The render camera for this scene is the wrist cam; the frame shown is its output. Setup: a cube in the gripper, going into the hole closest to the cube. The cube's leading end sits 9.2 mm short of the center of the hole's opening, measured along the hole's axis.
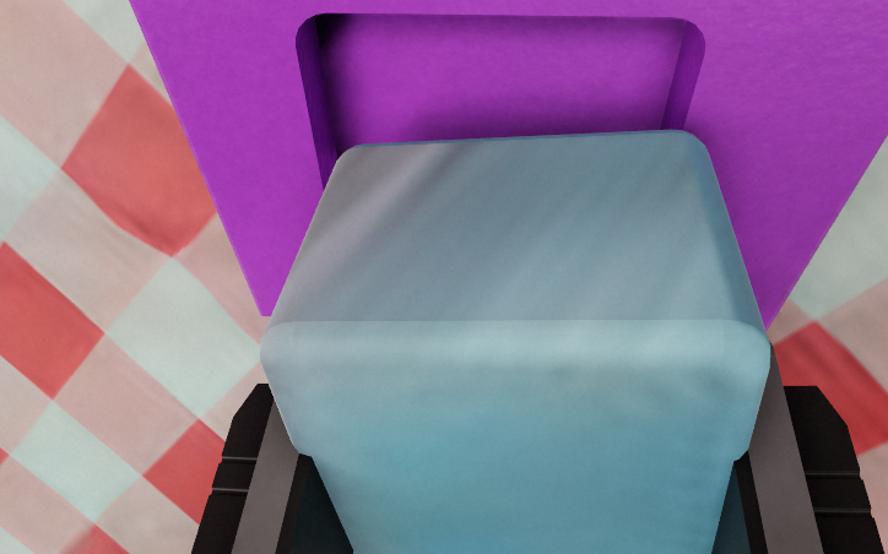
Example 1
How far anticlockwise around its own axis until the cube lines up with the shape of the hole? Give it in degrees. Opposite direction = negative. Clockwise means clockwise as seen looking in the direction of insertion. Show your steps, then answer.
Across its leading end, its midline runs from (363, 279) to (689, 274)
Matched to the hole, that would run from (361, 267) to (686, 288)
So it's rolled about 6° anticlockwise
Final answer: -6
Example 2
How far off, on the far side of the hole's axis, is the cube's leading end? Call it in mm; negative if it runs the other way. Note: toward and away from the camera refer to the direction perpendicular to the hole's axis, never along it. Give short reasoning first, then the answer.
Leading end at (520, 277), hole at (490, 179)
Gap along the axis ≈ 9.2 mm
Pushed straight in, it lands at (520, 234)
Its miss has a component of 55.4 px further from the camera
Scale that way ≈ 4.34 px/mm
Offset = 55.4 / 4.34 = 12.8 mm
Final answer: 12.8
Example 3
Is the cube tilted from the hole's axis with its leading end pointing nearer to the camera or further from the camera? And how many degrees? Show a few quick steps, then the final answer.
If it were straight, the cube would be seen about 52° from end-on
It's seen about 41° from end-on
Its rear end leans 52 - 41 = 11° nearer to the camera, so its leading end points further from the camera
Final answer: 11° further
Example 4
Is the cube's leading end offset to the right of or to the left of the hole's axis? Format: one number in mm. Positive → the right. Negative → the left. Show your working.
Leading end at (520, 277), hole at (490, 179)
Gap along the axis ≈ 9.2 mm
Pushed straight in, it lands at (520, 234)
Its miss has a component of 31.0 px to the right
Scale that way ≈ 6.21 px/mm
Offset = 31.0 / 6.21 = 5.0 mm
Final answer: 5.0
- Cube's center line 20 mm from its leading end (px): (515, 371)
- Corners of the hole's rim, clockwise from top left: (278, 12), (722, 17), (635, 291), (342, 280)
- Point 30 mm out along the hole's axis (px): (483, 341)
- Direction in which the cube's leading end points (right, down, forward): [0.11, -0.67, 0.73]
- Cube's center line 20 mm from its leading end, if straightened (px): (519, 386)
